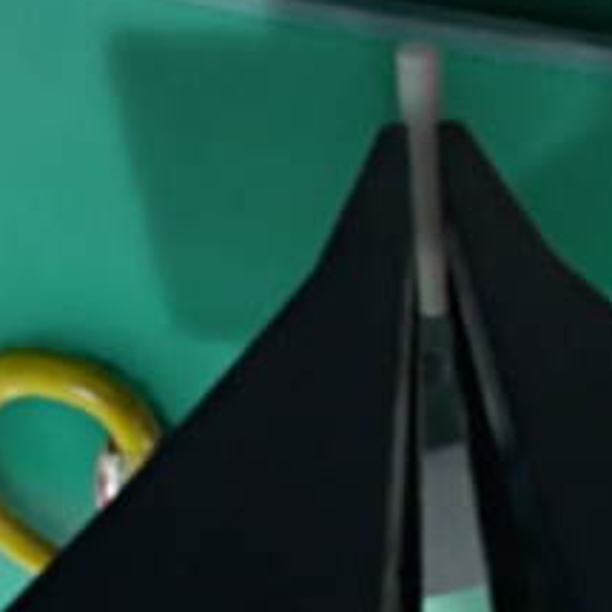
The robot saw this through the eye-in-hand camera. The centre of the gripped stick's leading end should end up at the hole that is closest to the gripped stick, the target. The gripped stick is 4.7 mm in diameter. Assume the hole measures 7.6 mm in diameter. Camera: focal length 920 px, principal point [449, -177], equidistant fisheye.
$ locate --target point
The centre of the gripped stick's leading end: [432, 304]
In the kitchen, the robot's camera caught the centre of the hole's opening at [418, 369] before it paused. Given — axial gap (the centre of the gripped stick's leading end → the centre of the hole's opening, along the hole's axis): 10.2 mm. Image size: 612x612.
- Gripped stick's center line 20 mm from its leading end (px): [425, 180]
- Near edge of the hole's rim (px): [419, 390]
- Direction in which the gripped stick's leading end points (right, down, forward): [0.03, 0.98, 0.19]
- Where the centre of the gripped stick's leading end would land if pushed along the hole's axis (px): [433, 355]
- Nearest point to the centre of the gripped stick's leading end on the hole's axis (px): [416, 318]

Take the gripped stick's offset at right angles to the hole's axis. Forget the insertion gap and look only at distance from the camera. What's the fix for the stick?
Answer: Move it toward the camera.

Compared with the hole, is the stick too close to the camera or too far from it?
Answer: Too far

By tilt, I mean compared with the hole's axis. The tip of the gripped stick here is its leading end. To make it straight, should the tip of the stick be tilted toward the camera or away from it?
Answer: The tip should be tilted 4° away from the camera.

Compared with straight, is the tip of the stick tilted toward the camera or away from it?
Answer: The tip is tilted 4° toward the camera.

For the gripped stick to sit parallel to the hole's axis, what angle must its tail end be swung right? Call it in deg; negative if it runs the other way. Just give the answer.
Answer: 1
